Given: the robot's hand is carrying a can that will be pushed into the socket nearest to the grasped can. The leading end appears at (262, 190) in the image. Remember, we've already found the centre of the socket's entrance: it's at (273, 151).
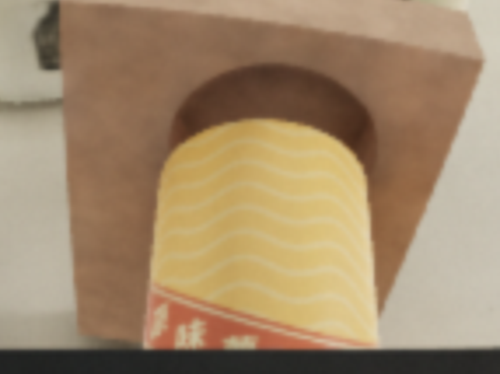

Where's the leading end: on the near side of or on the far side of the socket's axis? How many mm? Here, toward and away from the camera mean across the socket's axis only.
9.9 mm to the far side

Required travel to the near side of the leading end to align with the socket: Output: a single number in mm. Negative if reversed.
9.9

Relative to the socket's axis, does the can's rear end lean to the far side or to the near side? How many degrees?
9° to the far side

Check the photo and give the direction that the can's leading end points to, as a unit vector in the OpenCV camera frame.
[0.04, -0.89, 0.46]

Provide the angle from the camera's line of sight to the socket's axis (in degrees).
39

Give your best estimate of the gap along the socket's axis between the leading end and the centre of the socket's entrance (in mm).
8.3

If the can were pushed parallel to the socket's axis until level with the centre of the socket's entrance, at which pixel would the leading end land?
(263, 173)
